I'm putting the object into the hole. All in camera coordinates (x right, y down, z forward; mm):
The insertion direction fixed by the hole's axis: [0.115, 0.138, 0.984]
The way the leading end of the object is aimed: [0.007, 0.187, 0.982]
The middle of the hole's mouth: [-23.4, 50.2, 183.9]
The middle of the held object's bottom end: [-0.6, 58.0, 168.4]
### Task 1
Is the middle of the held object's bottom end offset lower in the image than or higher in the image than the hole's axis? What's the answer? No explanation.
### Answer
Lower
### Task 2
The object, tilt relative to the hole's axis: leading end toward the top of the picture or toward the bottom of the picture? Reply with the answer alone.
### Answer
Down
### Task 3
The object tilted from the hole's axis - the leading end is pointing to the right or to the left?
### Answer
Left
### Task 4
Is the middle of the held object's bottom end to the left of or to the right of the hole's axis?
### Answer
Right
